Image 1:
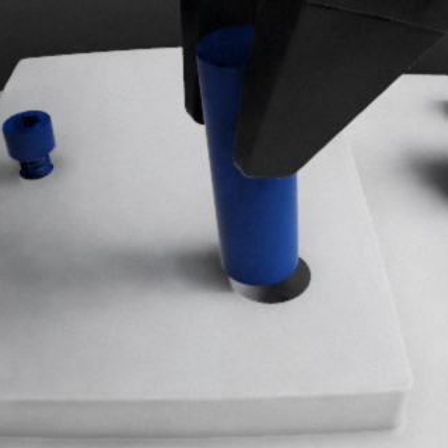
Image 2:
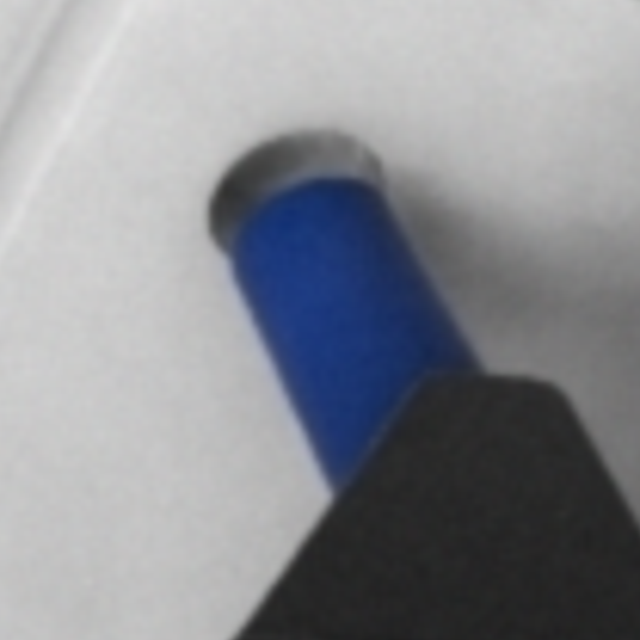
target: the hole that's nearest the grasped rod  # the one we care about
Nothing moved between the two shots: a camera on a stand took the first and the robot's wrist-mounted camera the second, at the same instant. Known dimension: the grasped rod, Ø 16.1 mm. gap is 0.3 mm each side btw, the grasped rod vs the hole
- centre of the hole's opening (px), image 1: (269, 274)
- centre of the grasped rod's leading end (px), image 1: (260, 259)
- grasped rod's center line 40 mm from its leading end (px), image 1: (247, 90)
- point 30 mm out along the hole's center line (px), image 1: (271, 151)
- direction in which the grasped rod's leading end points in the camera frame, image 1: [0.11, 0.71, 0.69]
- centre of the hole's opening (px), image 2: (298, 205)
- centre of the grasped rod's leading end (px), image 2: (312, 242)
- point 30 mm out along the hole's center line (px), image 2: (397, 448)
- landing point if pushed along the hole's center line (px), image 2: (305, 225)
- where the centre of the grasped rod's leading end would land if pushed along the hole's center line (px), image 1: (259, 268)

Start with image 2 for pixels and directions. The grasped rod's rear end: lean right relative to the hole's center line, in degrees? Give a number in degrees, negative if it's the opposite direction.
4

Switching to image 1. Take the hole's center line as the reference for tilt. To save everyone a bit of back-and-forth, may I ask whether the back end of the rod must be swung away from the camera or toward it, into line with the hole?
Away

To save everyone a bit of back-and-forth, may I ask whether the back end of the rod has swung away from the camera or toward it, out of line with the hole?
Toward
